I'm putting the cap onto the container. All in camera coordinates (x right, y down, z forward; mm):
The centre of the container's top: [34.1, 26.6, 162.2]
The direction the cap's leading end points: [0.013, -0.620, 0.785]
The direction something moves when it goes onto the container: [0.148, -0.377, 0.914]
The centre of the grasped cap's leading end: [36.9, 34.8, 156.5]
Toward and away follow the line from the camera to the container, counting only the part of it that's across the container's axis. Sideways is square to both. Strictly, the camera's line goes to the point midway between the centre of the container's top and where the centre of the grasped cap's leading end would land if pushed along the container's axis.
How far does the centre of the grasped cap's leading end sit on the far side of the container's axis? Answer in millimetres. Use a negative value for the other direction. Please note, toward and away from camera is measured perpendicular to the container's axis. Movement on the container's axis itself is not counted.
6

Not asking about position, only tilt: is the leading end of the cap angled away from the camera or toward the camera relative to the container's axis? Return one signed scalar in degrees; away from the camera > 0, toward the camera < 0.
-17

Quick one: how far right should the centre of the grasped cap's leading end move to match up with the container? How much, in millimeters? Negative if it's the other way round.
-3

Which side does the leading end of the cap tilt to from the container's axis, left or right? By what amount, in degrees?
5° left
